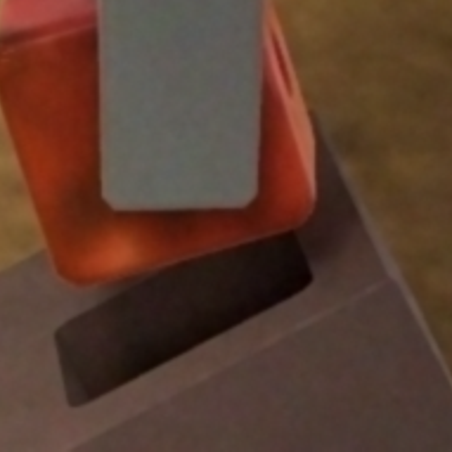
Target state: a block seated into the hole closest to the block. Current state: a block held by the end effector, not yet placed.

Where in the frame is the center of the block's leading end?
(194, 223)
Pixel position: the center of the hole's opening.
(180, 307)
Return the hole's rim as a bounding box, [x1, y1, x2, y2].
[52, 207, 316, 412]
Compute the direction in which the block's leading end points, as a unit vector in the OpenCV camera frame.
[0.30, 0.93, 0.22]
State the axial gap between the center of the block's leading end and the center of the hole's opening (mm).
8.2
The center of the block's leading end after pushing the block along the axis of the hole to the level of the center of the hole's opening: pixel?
(223, 277)
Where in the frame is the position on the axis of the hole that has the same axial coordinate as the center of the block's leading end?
(150, 253)
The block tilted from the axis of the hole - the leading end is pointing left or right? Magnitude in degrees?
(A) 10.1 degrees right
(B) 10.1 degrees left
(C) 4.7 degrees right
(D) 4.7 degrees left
B
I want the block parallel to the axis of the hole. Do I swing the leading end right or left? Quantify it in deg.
10.1 degrees right
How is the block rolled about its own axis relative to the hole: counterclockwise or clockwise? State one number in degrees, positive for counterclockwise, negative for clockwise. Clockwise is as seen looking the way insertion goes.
-6.8
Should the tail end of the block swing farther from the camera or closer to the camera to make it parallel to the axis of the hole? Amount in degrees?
0.4 degrees closer
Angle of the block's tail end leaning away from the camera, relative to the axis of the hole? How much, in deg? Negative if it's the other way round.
0.4
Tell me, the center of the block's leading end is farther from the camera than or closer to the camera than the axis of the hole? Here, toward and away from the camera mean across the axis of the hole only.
Farther
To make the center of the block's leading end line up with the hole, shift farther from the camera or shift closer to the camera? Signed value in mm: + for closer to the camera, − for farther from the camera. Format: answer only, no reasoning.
2.2
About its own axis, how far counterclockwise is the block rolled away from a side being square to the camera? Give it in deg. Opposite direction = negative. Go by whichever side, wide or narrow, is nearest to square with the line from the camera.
-6.7
